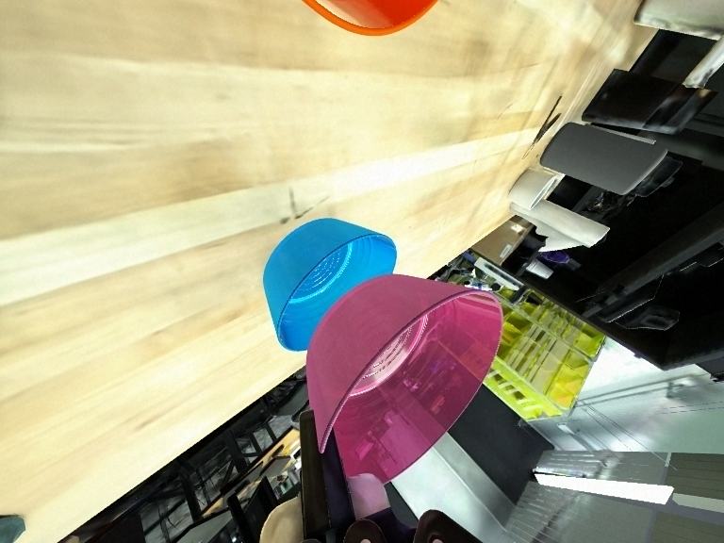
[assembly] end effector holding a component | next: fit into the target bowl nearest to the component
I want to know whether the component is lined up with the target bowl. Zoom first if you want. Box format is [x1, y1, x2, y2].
[150, 60, 540, 450]
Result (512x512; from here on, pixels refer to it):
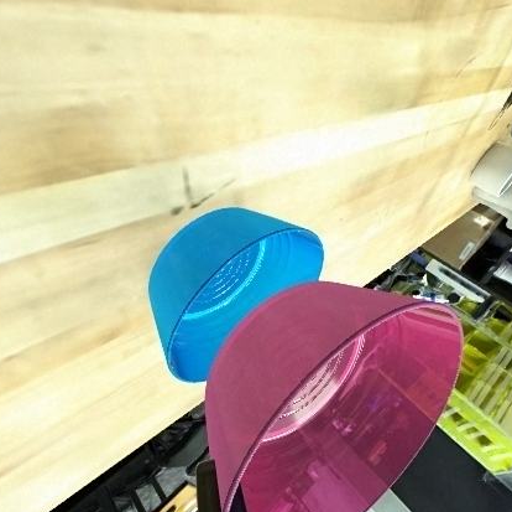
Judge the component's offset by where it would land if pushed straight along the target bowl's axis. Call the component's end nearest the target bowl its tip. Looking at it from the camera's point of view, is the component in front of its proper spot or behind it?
front
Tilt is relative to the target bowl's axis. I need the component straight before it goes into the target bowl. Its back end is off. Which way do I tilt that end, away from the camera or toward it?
Away from the camera.
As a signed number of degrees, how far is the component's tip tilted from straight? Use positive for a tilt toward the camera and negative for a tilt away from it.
-22°
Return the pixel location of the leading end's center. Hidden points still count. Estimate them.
[294, 365]
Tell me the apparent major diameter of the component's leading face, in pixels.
192
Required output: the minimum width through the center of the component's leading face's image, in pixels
118
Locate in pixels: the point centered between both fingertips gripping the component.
[215, 474]
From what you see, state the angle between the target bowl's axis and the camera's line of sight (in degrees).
64
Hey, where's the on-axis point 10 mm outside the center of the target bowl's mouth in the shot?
[266, 322]
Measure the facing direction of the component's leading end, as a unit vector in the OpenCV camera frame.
[-0.53, -0.38, 0.76]
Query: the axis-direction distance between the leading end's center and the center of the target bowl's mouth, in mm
43.9
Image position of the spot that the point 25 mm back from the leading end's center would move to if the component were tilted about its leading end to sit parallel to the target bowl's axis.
[330, 404]
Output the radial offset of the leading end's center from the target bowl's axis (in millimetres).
16.4
